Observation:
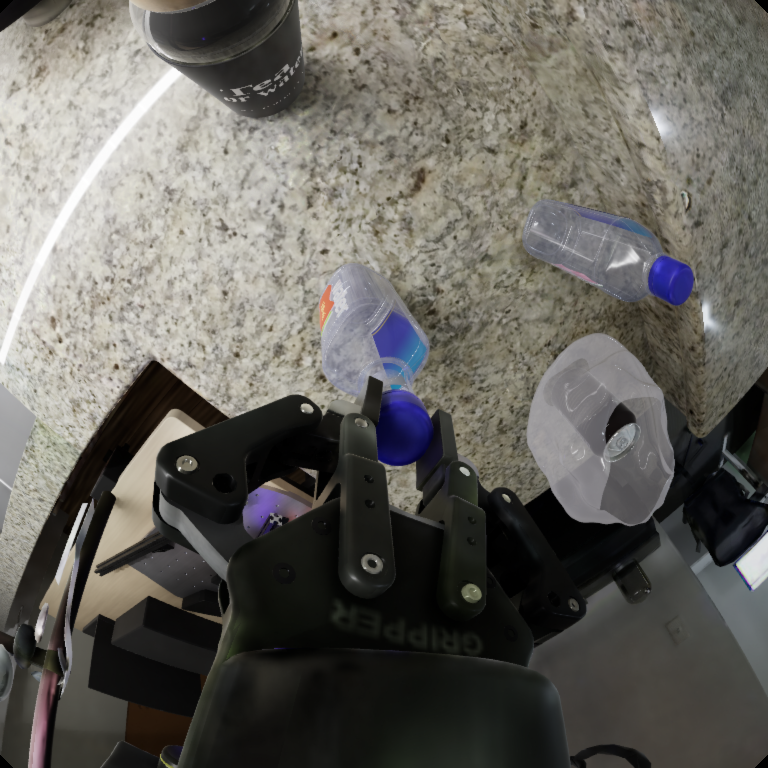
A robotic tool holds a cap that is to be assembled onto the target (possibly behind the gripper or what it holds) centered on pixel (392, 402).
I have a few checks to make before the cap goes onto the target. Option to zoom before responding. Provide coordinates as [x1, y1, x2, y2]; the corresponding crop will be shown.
[340, 350, 470, 480]
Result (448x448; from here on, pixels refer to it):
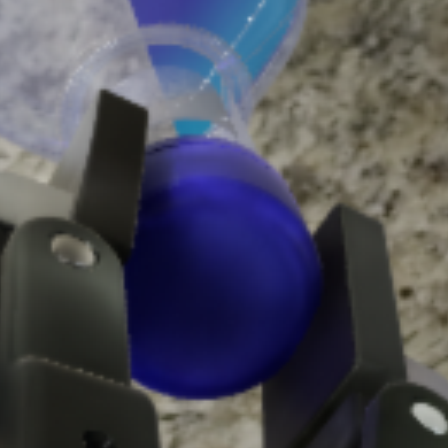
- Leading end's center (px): (191, 241)
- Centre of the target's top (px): (179, 179)
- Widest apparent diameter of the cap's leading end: 222 px
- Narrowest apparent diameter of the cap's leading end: 206 px
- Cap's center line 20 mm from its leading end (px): (205, 295)
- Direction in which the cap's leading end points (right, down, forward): [-0.06, -0.24, 0.97]
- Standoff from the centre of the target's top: 19.9 mm
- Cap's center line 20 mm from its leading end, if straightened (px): (222, 336)
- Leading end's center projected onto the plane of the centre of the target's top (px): (165, 162)
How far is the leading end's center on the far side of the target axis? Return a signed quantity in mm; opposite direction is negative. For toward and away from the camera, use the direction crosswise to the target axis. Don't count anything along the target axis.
-3.8
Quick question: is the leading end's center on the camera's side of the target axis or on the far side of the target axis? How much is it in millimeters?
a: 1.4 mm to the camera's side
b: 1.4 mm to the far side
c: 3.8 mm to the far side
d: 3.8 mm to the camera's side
d
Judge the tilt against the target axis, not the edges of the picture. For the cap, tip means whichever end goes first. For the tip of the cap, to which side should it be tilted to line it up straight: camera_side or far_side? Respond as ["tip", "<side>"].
["tip", "camera_side"]
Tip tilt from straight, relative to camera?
19° away from the camera.
